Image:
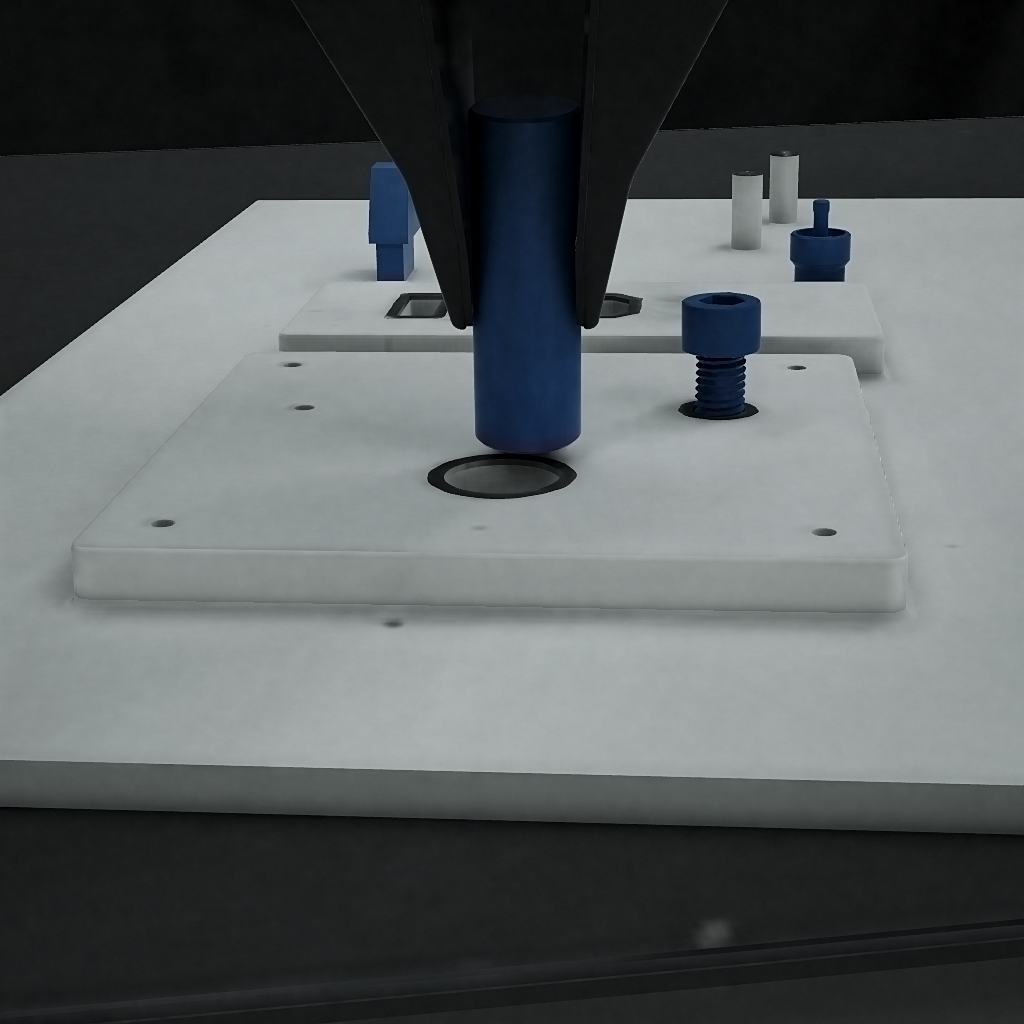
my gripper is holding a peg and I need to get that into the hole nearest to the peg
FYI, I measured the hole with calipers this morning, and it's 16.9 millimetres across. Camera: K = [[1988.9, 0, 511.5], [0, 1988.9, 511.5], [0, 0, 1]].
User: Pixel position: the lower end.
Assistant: x=528, y=434

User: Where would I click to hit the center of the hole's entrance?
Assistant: x=502, y=475

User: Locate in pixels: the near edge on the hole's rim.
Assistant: x=502, y=493

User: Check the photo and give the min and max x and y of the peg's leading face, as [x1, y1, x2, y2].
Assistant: [475, 415, 580, 455]

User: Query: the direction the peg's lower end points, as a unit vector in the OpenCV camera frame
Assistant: [0.02, 0.91, 0.42]

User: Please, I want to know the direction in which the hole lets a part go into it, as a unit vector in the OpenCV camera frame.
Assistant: [0.02, 0.95, 0.31]

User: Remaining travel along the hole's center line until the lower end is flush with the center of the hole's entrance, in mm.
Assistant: 3.7 mm

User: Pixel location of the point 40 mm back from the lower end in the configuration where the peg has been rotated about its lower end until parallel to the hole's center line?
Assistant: x=523, y=168

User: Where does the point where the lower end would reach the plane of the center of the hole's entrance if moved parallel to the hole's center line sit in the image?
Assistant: x=528, y=458

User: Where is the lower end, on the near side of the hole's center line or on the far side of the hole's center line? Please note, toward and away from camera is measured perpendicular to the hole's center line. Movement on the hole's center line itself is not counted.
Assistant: far side

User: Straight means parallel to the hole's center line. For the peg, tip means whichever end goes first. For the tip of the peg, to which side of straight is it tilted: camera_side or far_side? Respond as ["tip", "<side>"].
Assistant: ["tip", "far_side"]

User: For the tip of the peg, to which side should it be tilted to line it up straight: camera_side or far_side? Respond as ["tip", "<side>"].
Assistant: ["tip", "camera_side"]

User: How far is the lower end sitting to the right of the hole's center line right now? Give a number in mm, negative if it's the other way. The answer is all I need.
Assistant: +4.0

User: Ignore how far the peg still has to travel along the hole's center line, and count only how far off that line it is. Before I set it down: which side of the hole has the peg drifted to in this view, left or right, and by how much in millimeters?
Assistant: Right, 4.0 millimeters
